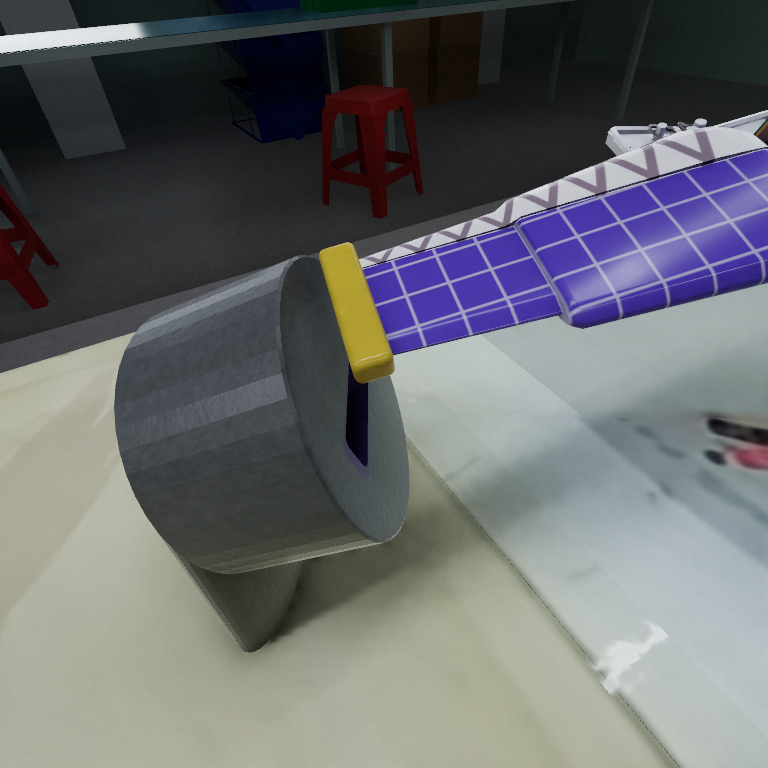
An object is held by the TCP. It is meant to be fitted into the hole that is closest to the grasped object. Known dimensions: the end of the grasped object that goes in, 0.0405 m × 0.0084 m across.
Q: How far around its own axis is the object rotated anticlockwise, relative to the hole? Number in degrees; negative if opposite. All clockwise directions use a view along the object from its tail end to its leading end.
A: 15
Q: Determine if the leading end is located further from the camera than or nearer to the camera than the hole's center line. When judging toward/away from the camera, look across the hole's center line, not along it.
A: nearer
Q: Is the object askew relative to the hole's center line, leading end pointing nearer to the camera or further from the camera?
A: nearer
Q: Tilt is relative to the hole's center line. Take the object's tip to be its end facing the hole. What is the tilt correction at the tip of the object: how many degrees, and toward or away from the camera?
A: 17° away from the camera
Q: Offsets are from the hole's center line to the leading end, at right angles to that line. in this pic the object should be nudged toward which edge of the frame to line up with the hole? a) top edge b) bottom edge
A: b
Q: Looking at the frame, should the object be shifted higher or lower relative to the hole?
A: Lower
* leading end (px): (335, 314)
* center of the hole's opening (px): (358, 393)
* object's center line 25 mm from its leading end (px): (430, 285)
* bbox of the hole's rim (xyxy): [345, 328, 368, 470]
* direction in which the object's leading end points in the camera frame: [-0.95, 0.30, -0.03]
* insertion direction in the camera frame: [-0.92, 0.29, 0.27]
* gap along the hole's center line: 7 mm
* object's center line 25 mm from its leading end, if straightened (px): (429, 279)
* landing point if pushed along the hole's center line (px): (309, 323)
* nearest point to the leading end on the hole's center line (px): (381, 386)
